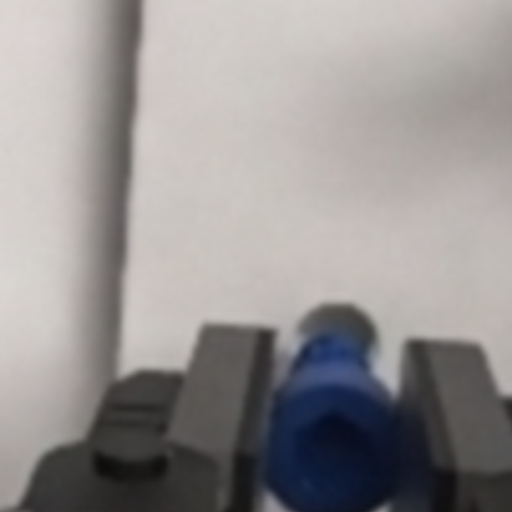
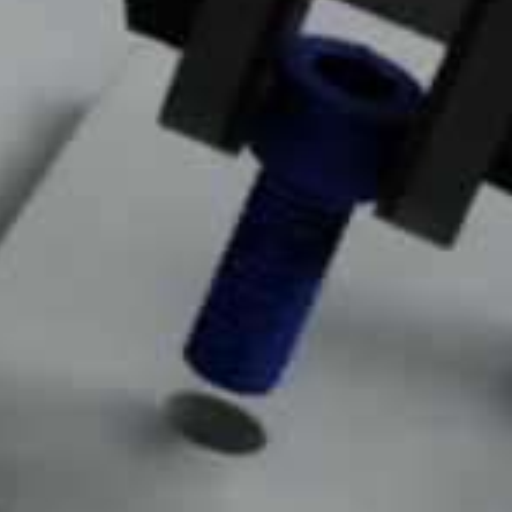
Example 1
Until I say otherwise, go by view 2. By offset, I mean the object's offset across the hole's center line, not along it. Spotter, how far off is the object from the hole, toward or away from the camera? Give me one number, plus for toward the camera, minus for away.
+2 mm
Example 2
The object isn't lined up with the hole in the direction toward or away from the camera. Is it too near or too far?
Too near
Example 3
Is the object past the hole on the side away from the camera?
No
